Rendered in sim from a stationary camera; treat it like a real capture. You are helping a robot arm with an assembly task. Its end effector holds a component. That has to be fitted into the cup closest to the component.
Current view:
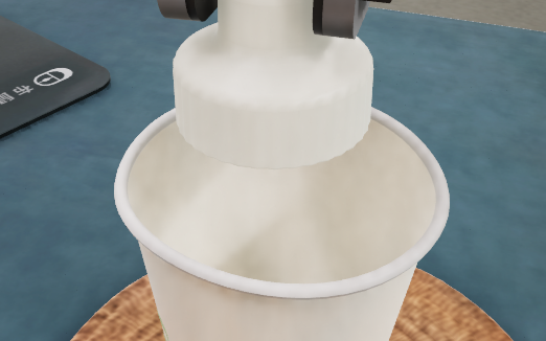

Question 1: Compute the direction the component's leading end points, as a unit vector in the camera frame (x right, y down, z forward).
[0.00, 0.75, 0.66]
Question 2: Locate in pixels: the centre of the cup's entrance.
(284, 169)
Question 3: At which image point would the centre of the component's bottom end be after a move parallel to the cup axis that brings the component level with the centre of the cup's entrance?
(272, 173)
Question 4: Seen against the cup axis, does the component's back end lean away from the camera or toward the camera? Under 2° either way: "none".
none
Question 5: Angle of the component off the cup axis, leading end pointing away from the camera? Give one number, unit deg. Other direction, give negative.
-1
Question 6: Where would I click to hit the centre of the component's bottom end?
(273, 115)
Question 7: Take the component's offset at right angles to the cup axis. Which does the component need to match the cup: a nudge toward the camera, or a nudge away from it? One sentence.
It needs a nudge away from the camera.
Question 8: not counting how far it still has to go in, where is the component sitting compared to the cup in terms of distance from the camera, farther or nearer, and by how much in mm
nearer, 2 mm
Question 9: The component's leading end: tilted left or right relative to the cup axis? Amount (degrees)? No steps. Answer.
right, 1°
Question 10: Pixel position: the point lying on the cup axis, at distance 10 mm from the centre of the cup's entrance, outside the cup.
(285, 129)
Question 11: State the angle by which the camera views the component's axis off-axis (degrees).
60°
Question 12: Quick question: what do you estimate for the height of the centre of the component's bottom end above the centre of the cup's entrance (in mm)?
14 mm
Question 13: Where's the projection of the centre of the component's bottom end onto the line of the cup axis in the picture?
(286, 111)
